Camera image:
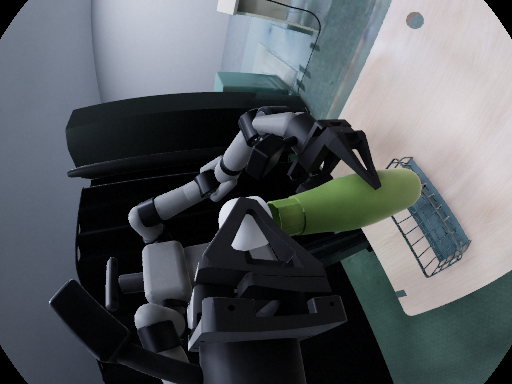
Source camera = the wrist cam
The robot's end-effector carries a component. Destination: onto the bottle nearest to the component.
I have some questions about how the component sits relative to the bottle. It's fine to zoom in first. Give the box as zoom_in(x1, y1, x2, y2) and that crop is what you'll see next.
zoom_in(210, 160, 320, 270)
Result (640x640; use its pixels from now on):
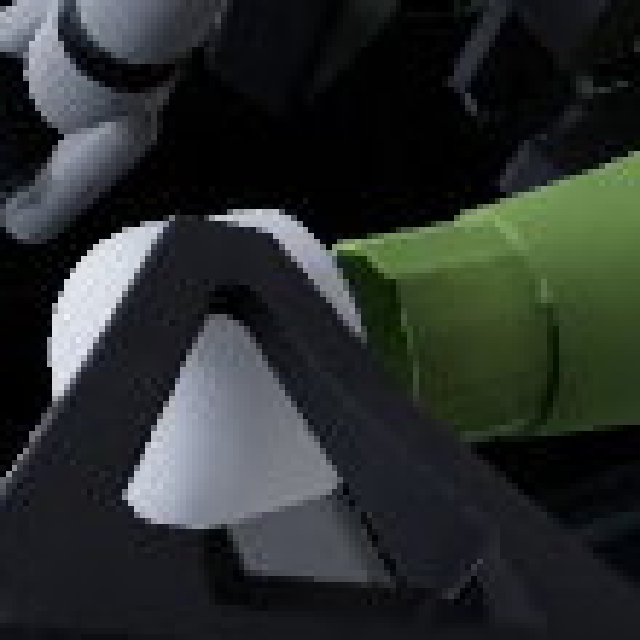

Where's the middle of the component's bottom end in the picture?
[276, 355]

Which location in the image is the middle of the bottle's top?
[362, 353]

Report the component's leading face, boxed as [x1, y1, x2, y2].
[197, 209, 372, 497]

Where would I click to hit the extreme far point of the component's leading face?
[202, 372]

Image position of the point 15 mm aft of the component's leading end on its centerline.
[190, 373]

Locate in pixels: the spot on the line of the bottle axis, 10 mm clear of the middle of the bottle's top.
[307, 365]

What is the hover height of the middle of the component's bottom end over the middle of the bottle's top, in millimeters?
19.6 mm

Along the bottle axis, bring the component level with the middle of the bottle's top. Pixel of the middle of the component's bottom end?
[393, 330]

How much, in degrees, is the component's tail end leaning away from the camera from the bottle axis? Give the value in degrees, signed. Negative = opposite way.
-14

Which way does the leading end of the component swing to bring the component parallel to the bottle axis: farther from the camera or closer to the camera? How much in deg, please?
closer, 14°

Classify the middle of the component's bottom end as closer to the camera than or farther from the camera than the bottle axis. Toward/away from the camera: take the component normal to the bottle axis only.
closer

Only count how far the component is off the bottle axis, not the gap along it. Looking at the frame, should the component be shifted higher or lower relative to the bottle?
Lower
